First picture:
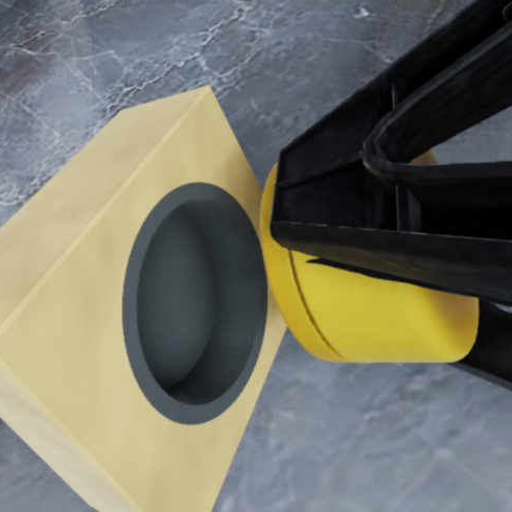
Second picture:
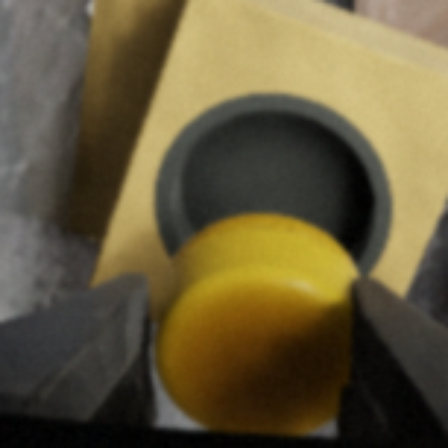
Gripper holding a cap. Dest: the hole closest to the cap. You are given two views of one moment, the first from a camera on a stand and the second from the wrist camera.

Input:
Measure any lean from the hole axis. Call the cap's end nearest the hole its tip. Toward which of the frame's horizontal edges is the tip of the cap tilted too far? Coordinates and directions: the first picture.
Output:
Toward the bottom edge
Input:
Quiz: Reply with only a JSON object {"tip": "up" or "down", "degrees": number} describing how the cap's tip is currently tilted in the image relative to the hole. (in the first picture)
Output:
{"tip": "down", "degrees": 8}
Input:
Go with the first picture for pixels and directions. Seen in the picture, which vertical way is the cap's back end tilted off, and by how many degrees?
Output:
Up, 8°
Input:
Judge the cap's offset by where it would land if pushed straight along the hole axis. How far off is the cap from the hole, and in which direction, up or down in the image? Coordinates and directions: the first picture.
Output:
7.9 mm up
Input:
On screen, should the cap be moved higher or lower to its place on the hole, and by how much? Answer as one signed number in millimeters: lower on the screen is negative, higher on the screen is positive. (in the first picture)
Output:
-7.9 mm
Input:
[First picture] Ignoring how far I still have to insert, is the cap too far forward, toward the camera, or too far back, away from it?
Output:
It's too far back.
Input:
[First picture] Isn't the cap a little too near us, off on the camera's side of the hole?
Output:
No
